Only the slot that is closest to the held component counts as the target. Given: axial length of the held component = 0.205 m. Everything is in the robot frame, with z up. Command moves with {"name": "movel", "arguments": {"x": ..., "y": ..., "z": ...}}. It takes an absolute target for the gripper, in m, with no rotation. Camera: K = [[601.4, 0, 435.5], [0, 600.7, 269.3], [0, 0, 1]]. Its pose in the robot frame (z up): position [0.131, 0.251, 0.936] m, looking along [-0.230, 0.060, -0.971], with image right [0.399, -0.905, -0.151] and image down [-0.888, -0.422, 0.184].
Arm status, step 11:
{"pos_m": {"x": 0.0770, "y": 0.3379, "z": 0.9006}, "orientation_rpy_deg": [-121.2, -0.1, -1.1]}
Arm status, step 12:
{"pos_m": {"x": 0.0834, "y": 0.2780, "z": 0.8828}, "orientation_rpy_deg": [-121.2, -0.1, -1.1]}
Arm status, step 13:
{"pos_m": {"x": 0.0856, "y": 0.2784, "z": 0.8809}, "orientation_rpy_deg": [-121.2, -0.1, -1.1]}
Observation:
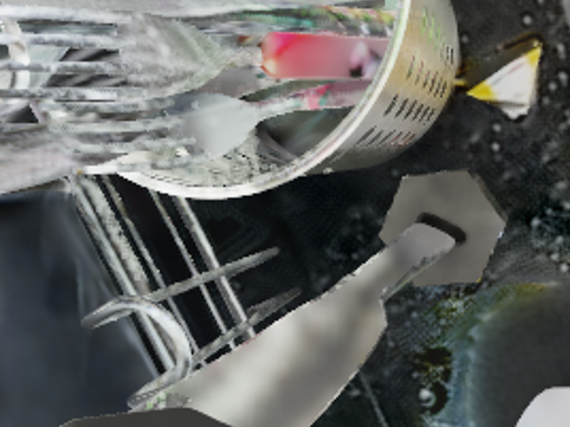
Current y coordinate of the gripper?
0.2784 m

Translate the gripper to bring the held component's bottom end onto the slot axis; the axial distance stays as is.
{"name": "movel", "arguments": {"x": 0.0839, "y": 0.2790, "z": 0.8809}}

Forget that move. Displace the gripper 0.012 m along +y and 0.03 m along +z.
{"name": "movel", "arguments": {"x": 0.0856, "y": 0.2904, "z": 0.9109}}
